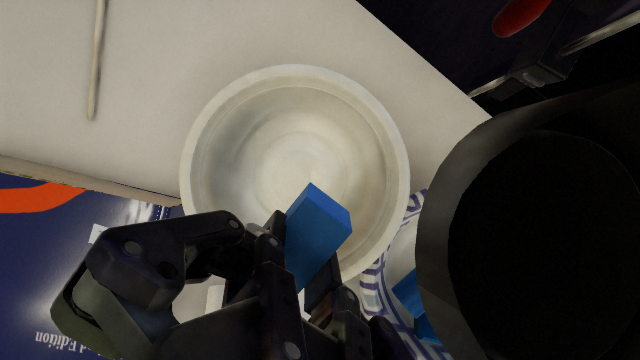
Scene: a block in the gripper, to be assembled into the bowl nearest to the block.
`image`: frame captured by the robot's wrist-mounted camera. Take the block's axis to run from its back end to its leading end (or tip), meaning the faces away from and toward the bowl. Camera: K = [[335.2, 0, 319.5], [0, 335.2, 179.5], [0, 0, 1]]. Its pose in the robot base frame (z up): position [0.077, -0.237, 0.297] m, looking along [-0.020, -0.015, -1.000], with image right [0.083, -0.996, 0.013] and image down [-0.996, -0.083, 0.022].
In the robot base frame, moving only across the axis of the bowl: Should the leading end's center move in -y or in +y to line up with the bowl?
+y
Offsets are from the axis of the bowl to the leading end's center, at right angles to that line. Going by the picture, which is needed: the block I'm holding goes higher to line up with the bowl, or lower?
higher
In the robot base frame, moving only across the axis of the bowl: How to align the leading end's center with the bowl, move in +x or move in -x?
+x
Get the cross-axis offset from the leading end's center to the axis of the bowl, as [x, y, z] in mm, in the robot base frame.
[31.7, 6.9, 0.0]
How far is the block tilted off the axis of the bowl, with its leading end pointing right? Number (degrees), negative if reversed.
+2.4
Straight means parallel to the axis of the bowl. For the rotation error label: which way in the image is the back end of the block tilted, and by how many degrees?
Left, 2.4°
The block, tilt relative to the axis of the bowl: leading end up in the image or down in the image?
Up
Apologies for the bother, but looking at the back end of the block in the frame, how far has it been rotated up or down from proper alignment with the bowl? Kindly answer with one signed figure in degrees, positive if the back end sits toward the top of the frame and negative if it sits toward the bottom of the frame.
-13.0°
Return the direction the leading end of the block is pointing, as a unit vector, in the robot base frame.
[0.23, -0.02, -0.97]
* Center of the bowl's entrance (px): (294, 179)
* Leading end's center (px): (299, 234)
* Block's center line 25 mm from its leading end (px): (294, 253)
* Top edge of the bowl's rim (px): (294, 75)
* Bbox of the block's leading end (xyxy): [250, 181, 349, 282]
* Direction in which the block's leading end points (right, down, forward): [0.03, -0.25, 0.97]
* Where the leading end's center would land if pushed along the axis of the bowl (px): (300, 227)
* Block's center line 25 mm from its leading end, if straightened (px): (296, 242)
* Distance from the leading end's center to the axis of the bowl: 32.4 mm
